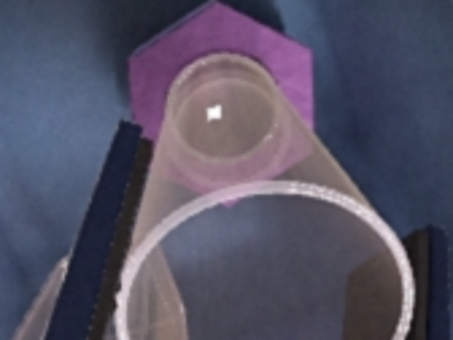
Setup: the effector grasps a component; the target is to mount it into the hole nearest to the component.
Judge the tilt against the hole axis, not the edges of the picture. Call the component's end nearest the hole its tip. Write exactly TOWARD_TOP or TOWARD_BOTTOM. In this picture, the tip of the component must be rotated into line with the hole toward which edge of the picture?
TOWARD_BOTTOM

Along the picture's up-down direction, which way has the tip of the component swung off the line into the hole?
Upward

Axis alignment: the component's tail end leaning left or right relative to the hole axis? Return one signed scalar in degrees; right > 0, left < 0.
0
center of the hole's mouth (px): (223, 106)
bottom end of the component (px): (223, 109)
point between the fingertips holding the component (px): (264, 217)
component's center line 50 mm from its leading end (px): (238, 176)
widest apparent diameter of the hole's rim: 118 px
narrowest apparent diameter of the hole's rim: 115 px

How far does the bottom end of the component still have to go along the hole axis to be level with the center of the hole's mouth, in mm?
Hard to tell from nearly end-on: roughly 0 to 10 mm. A look from the side would settle it.
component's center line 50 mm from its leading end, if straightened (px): (237, 149)
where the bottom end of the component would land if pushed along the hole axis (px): (222, 106)
